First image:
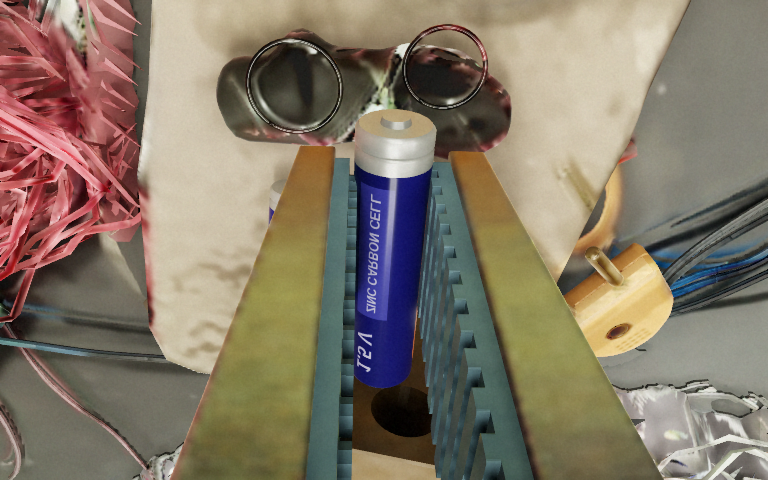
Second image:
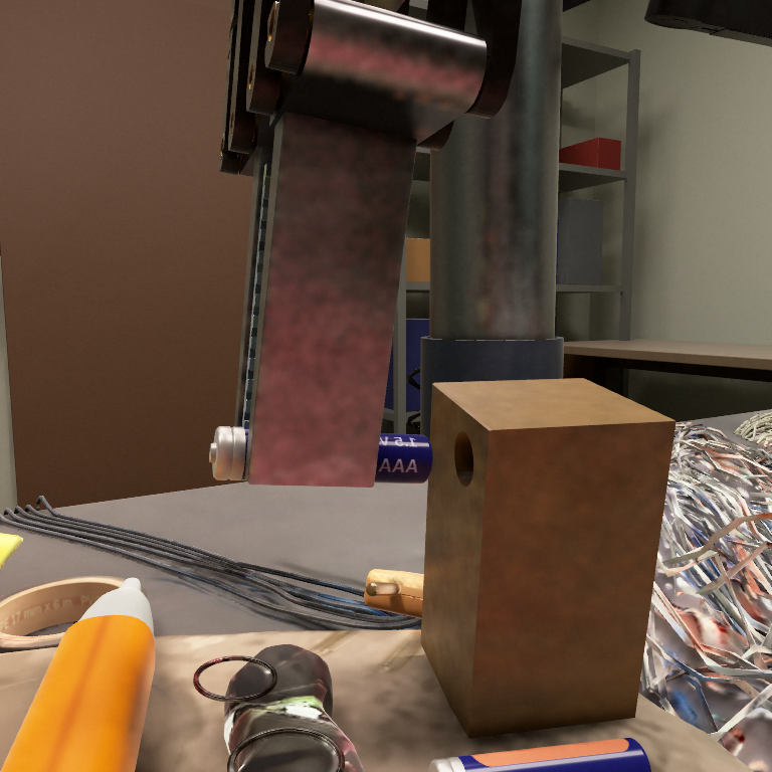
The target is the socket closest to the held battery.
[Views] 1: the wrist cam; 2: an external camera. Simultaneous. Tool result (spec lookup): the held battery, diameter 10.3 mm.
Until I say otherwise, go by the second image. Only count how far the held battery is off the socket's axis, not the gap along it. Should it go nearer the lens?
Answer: No

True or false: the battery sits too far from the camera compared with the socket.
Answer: False

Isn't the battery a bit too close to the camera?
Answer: Yes

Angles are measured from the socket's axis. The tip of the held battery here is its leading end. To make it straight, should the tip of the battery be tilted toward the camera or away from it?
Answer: The tip should be tilted 7° toward the camera.

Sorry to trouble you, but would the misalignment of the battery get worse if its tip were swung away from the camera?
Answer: Yes

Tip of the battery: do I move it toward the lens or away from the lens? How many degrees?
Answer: Toward the lens, 7°

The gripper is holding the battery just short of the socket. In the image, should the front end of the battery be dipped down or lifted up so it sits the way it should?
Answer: up
